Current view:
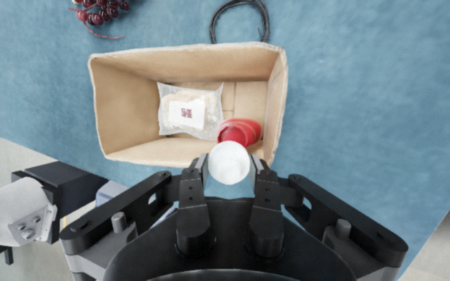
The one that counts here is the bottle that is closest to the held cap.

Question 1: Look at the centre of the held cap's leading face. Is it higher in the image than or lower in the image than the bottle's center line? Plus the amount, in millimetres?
18 mm lower
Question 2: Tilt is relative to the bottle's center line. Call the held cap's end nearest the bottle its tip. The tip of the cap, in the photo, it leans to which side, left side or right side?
left
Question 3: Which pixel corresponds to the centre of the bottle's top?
(231, 140)
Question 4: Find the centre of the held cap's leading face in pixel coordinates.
(228, 159)
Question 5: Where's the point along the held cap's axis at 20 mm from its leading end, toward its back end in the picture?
(229, 167)
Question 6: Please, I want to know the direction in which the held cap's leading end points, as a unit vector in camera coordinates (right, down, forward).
[0.02, -0.25, 0.97]
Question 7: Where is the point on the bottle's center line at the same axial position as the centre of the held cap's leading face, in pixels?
(229, 143)
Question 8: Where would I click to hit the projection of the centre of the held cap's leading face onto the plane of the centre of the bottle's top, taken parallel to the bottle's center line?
(231, 155)
